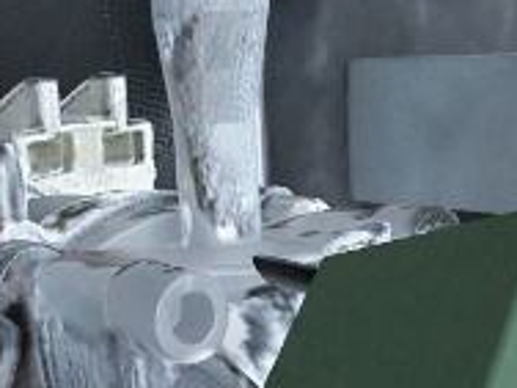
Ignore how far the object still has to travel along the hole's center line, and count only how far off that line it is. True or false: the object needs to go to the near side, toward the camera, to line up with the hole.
False
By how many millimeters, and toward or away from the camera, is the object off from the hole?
3.3 mm toward the camera.
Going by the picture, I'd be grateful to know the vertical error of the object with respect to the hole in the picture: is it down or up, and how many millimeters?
Up, 7.3 mm
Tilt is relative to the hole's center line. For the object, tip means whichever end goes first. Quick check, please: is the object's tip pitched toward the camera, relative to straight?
No
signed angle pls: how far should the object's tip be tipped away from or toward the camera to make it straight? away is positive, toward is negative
-7°
